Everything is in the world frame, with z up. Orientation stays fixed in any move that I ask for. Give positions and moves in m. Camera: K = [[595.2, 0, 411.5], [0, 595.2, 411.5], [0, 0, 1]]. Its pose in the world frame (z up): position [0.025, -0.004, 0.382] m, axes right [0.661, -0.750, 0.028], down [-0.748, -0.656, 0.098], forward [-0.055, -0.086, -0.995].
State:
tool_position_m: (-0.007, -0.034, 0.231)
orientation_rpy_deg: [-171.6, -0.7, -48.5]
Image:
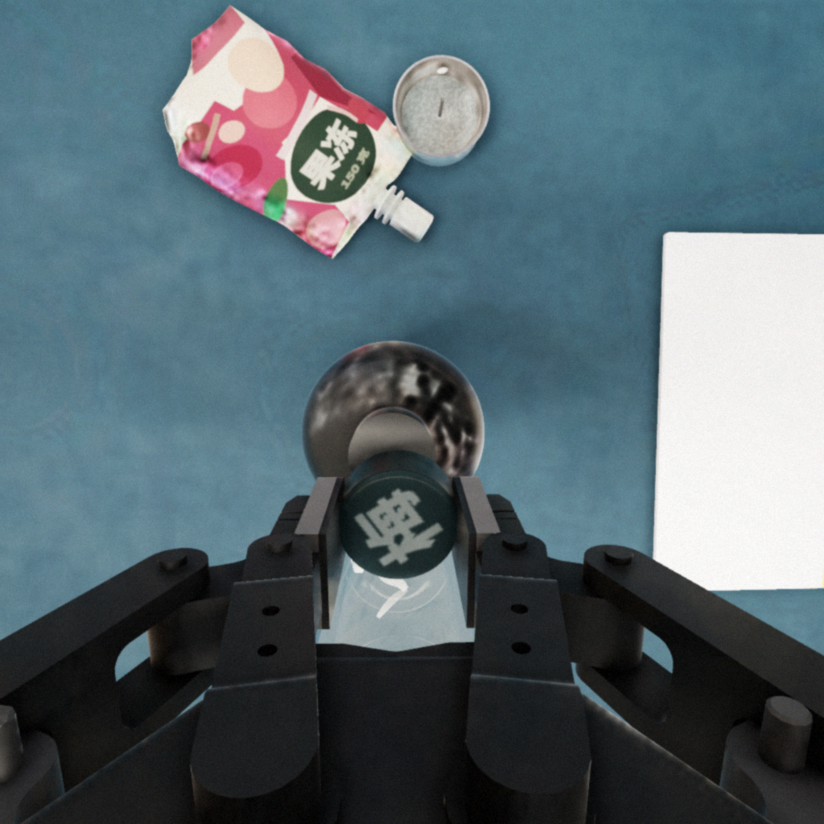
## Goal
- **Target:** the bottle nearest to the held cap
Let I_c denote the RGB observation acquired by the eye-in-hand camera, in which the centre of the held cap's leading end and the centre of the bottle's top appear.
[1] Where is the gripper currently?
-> (-0.007, -0.034, 0.231)
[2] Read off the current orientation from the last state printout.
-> [-171.6, -0.7, -48.5]
